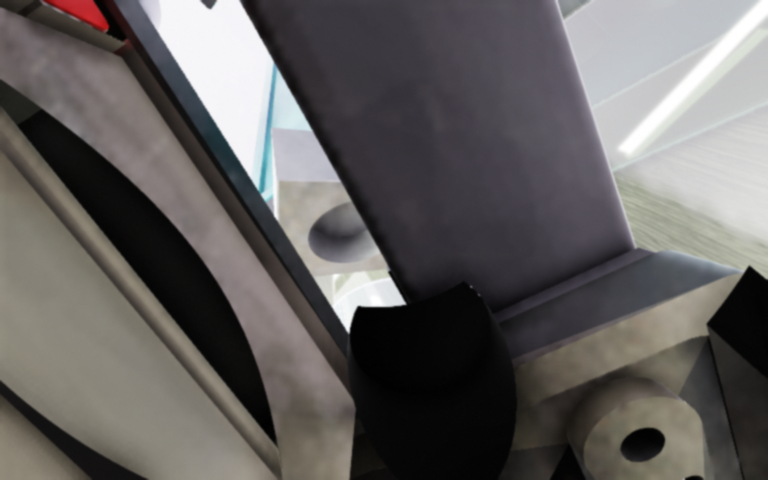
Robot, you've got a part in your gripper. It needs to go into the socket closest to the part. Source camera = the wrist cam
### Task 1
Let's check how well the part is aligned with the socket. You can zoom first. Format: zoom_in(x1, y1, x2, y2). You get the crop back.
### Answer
zoom_in(290, 150, 480, 340)
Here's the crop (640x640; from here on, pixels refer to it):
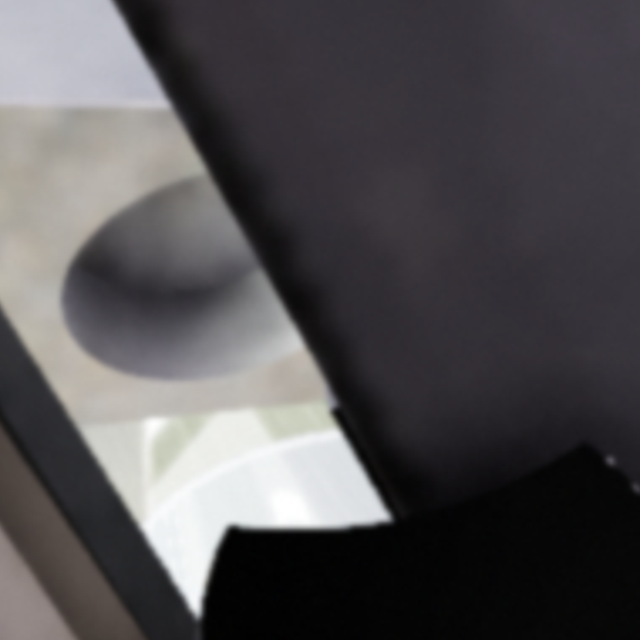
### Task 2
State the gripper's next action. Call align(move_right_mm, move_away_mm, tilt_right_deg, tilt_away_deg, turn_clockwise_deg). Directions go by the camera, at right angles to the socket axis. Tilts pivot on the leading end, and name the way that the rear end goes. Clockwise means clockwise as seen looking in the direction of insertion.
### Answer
align(0.2, -8.7, 0, 1, 0)
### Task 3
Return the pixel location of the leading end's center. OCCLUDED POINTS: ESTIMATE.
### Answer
[293, 520]
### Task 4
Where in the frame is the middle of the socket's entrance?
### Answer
[225, 286]
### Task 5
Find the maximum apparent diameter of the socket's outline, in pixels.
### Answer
325 px
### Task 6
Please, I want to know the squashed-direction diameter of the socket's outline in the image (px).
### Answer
201 px
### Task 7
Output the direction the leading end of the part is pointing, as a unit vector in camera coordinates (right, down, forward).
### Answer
[-0.28, -0.75, 0.60]
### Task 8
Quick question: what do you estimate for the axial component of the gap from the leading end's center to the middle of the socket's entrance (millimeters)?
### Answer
30.0 mm
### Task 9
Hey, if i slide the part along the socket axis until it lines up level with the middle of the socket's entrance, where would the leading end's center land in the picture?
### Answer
[235, 324]
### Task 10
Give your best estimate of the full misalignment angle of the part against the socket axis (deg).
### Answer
1°
